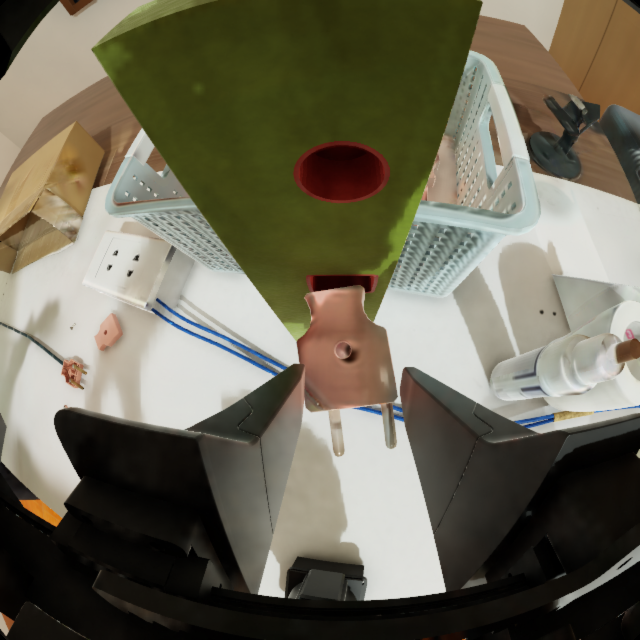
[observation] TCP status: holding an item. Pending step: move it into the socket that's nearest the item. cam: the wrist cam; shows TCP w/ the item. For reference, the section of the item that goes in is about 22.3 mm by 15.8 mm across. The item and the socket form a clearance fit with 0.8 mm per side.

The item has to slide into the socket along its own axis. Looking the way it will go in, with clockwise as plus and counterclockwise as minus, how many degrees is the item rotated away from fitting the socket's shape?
-6°

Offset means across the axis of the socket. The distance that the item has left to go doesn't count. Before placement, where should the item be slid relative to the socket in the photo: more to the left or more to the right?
It should be slid more to the right.

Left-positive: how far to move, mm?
-3 mm

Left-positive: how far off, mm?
3 mm

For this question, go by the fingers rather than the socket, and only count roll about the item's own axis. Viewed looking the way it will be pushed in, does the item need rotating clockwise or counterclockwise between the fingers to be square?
clockwise

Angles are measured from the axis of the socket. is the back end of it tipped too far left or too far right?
right

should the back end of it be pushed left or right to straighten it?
left
